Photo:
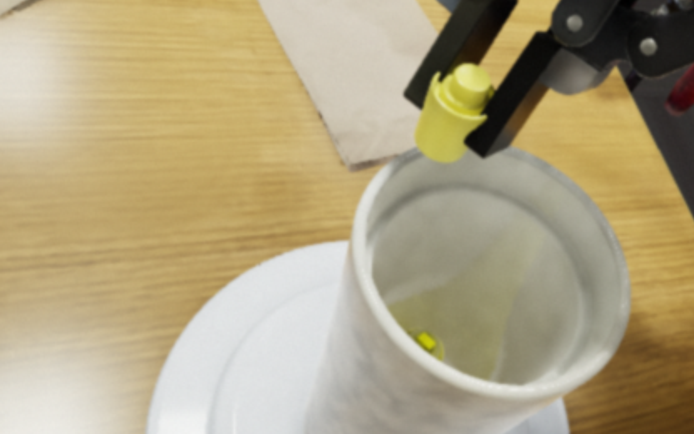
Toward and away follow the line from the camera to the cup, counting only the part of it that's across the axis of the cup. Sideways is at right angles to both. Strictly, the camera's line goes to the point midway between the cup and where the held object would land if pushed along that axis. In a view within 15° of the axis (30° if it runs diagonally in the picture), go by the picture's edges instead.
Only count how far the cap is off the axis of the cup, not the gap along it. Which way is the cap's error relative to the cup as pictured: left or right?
Left
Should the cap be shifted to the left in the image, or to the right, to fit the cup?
It should be shifted to the right.
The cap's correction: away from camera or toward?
Toward the camera.
